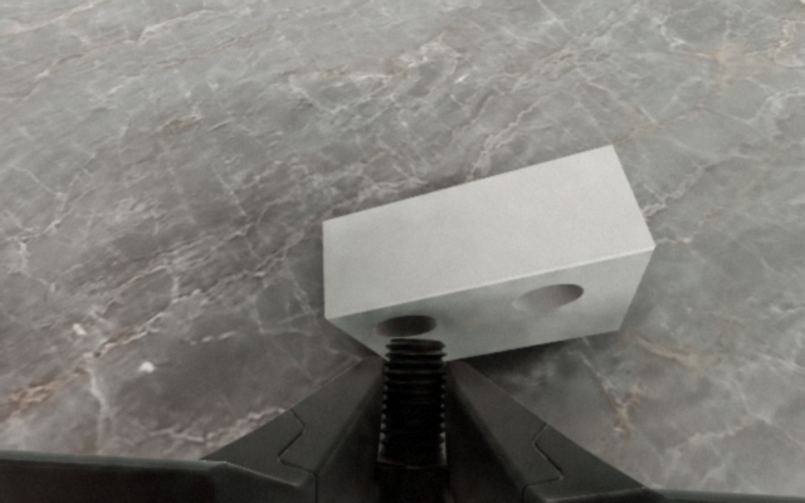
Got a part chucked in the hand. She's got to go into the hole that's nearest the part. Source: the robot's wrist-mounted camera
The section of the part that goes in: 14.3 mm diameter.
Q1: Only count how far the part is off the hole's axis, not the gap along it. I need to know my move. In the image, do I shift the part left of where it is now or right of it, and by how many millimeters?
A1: Left of it, 2.0 mm
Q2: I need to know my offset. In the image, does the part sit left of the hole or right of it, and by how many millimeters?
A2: Right of it, 2.0 mm
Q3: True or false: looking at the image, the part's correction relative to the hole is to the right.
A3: False
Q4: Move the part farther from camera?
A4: Yes
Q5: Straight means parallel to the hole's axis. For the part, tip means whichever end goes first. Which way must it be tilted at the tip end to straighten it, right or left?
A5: left
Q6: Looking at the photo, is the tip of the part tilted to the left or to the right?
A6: To the right.
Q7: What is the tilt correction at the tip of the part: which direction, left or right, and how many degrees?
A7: Left, 9.6°
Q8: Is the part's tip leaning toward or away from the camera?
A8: It's leaning toward the camera.
